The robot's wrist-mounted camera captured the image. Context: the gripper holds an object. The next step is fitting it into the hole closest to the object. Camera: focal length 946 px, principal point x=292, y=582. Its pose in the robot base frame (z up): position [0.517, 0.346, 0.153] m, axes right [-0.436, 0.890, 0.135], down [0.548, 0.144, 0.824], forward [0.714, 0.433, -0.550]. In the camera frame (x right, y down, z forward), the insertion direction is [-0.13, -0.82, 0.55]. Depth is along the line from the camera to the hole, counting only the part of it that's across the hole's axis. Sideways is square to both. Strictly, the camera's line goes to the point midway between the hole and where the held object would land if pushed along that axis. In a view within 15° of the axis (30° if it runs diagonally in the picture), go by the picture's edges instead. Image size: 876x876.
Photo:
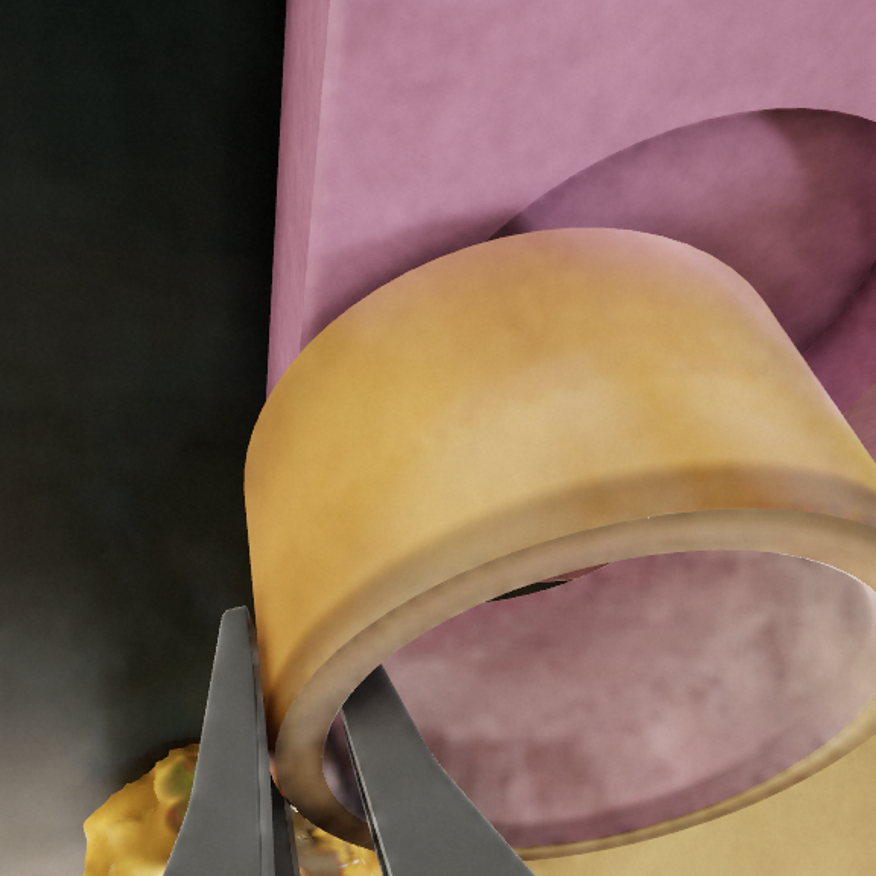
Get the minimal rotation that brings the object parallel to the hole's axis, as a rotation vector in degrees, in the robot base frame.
[-4, 4, 0]
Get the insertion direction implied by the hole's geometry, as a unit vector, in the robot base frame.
[0.00, 0.00, -1.00]
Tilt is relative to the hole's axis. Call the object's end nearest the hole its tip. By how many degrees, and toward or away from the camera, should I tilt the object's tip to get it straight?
5 degrees, toward the camera.
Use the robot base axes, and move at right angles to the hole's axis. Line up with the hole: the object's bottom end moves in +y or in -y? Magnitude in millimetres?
+y, 20.2 mm
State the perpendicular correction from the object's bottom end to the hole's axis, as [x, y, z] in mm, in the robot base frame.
[-18.3, 20.2, 0.0]
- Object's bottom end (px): x=507, y=467
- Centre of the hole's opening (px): x=658, y=366
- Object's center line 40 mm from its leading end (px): x=580, y=681
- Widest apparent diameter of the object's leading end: 560 px
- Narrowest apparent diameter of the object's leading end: 372 px
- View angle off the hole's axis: 51 degrees
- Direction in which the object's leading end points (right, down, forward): [-0.09, -0.78, 0.62]
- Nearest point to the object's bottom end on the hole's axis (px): x=683, y=418
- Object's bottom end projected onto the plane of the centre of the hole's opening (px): x=490, y=416
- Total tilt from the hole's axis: 6 degrees
